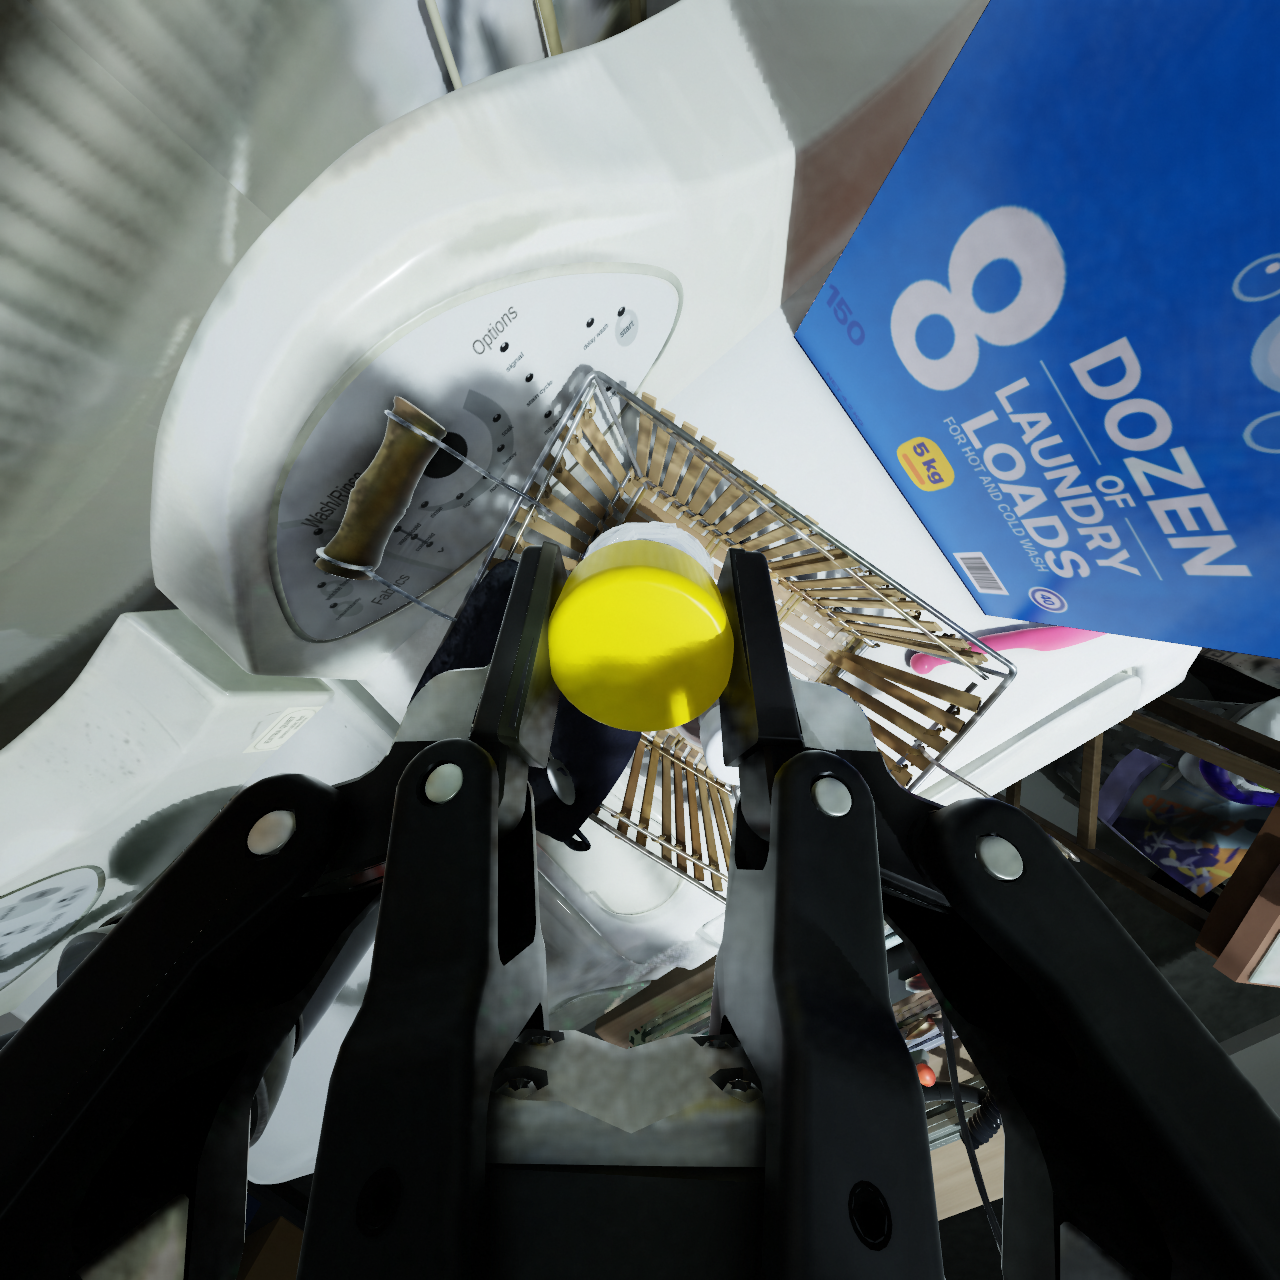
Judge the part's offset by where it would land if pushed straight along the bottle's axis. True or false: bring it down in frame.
False
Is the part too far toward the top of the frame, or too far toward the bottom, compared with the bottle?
Too far toward the bottom
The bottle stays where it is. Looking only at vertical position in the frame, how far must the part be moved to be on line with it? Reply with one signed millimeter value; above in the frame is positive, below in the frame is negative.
+6.3 mm
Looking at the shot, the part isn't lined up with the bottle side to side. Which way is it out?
Left
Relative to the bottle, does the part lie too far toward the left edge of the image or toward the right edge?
It lies too far toward the left edge.
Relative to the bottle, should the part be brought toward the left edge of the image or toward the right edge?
It should be brought toward the right edge.
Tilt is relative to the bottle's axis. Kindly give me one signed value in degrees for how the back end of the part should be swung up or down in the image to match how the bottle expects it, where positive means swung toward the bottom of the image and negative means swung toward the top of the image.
-18°
